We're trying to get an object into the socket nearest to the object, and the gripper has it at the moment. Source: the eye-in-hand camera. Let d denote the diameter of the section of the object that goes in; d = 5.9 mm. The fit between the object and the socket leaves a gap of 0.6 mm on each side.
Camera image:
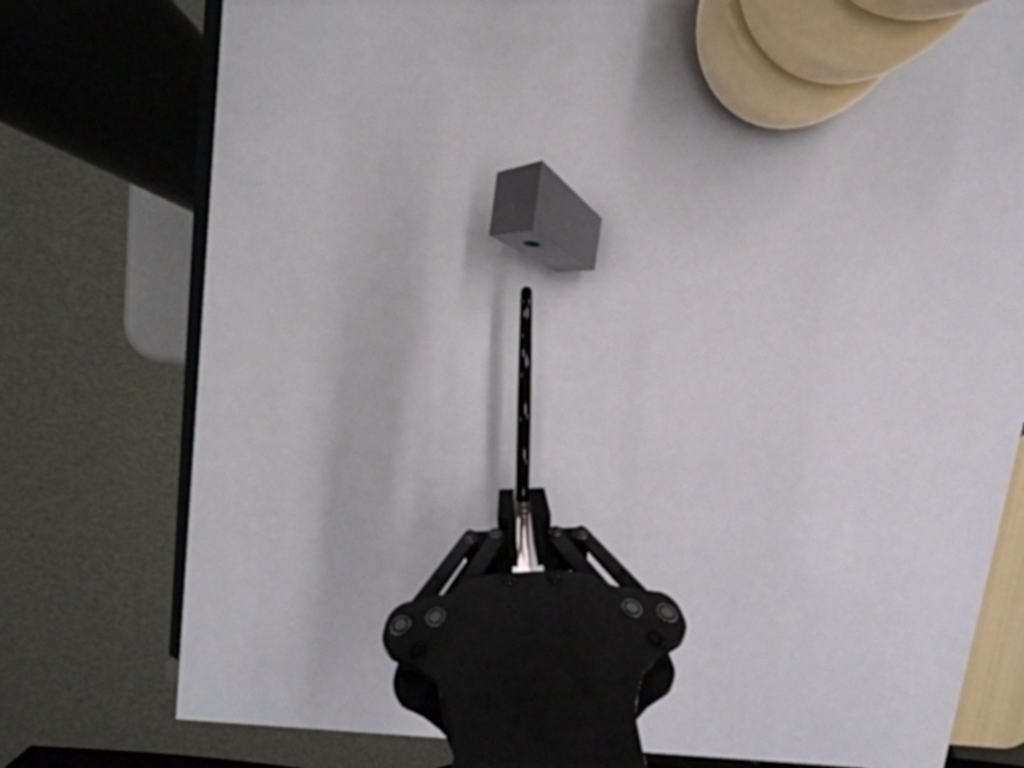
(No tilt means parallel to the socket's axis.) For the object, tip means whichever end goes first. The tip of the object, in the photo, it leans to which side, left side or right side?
left

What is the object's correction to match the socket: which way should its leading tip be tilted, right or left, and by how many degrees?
Right, 7 degrees
